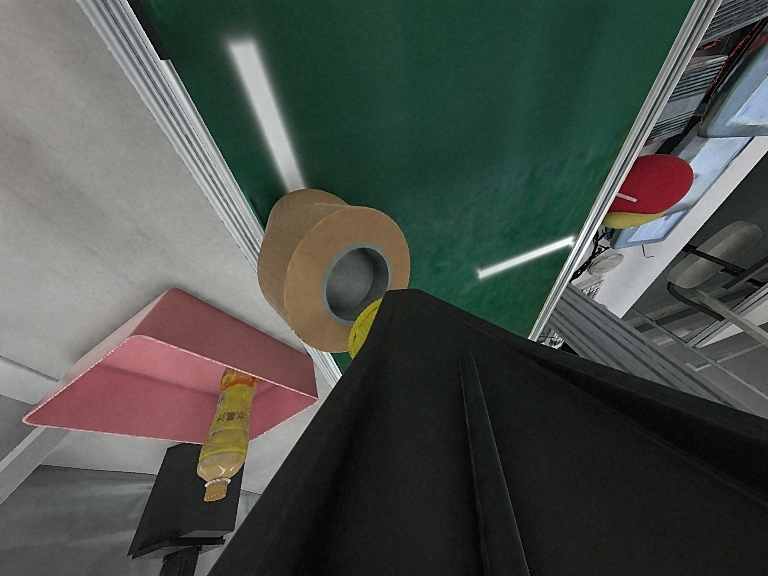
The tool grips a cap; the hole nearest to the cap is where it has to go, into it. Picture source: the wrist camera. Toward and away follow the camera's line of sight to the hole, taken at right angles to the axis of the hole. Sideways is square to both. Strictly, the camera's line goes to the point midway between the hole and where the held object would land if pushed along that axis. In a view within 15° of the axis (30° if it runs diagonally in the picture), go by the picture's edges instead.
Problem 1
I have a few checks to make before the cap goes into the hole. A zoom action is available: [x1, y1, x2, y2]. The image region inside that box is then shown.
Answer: [270, 220, 460, 410]
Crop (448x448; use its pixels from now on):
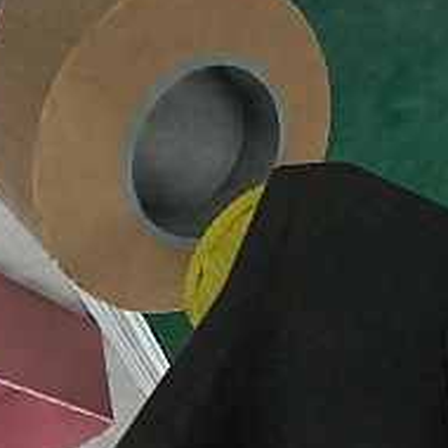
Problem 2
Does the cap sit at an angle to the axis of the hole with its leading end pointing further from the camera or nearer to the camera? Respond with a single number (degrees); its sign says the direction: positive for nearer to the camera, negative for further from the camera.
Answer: -4
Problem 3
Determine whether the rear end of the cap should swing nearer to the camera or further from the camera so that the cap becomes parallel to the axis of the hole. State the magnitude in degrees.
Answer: further, 4°
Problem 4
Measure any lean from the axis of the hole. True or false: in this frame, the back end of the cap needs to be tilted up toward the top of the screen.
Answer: True
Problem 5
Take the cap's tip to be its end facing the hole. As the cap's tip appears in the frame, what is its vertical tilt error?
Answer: Tip tilted up
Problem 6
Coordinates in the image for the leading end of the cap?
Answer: x=269, y=263
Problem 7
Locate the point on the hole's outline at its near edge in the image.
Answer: x=148, y=112
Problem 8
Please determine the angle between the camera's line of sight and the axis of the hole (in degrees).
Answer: 41°
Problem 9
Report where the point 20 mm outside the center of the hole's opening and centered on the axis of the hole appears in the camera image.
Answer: x=286, y=190
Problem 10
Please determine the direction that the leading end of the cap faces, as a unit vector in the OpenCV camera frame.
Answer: [-0.56, -0.37, 0.74]
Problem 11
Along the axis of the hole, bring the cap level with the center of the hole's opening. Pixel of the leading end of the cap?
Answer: x=198, y=216
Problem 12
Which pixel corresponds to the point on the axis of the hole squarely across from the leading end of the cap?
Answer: x=289, y=191
